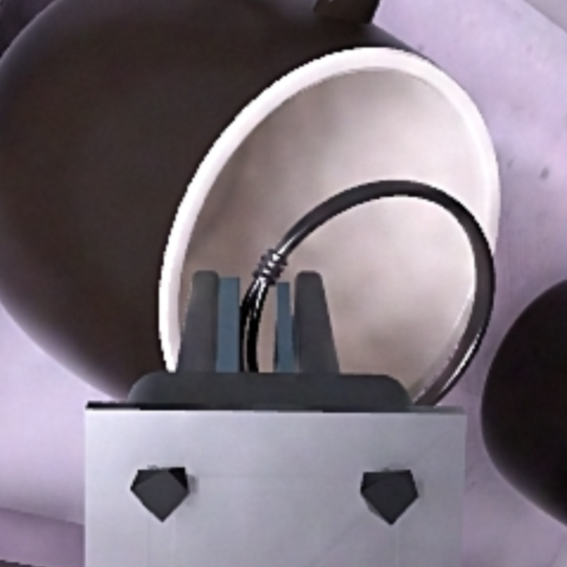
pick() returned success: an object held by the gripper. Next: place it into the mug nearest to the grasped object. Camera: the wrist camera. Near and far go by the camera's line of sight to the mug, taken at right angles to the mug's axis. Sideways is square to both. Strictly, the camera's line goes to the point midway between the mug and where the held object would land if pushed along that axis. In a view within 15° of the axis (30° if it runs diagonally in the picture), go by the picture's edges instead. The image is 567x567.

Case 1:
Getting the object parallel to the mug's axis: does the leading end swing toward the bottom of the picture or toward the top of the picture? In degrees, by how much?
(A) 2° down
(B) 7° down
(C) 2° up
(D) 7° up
B
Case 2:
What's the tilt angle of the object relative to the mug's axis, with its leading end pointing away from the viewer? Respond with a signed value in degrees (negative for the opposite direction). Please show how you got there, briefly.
If it were straight, the object would be seen about 47° from end-on
It's seen about 42° from end-on
Its back end leans 47 - 42 = 5° toward the viewer, so its leading end points away from the viewer
So: +5
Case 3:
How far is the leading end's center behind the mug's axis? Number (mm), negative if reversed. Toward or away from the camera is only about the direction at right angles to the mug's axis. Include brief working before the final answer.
Leading end at (359, 315), mug at (347, 263)
Gap along the axis ≈ 10.4 mm
Pushed straight in, it lands at (318, 293)
Its miss has a component of 12.1 px toward the viewer
Scale that way ≈ 4.29 px/mm
Offset = 12.1 / 4.29 = 2.8 mm
So: -2.8
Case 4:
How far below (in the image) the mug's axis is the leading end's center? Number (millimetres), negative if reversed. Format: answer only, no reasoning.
+6.5
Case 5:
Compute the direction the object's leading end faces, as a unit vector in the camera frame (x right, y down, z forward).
[-0.45, -0.37, 0.82]
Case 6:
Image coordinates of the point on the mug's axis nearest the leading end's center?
(389, 285)
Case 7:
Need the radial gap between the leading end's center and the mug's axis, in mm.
7.1 mm
